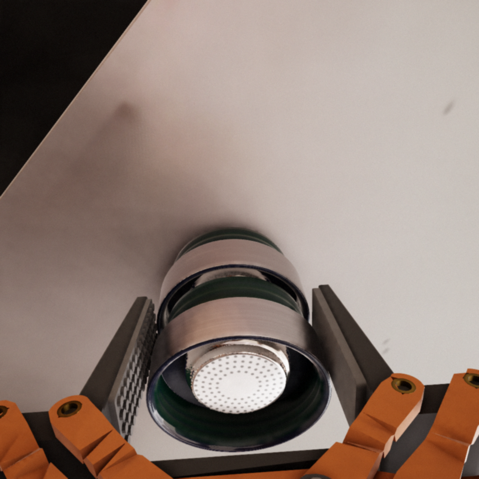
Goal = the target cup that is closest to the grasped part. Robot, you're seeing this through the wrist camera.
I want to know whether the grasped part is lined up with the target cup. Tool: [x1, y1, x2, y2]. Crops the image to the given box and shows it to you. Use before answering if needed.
[130, 210, 370, 450]
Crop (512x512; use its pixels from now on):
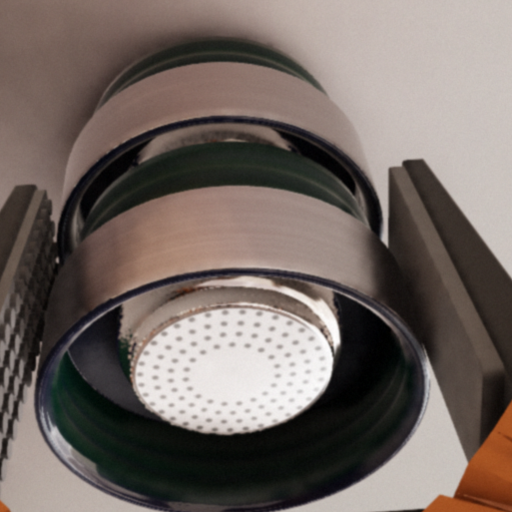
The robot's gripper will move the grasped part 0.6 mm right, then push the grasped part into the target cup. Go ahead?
Not yet. That move goes the wrong way. Shift the grasped part 0.6 mm left. Then push it straight in.
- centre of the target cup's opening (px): (221, 248)
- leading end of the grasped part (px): (224, 252)
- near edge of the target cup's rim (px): (212, 123)
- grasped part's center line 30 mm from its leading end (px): (231, 374)
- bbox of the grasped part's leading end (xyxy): [80, 139, 366, 346]
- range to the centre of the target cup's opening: 18.7 cm
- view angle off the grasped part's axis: 45.5°
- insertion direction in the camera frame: [-0.06, -0.54, 0.84]
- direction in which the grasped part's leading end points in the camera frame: [-0.05, -0.55, 0.83]
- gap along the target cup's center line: 0.9 mm
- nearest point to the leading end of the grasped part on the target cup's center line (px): (222, 251)
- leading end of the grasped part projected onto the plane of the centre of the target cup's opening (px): (224, 249)
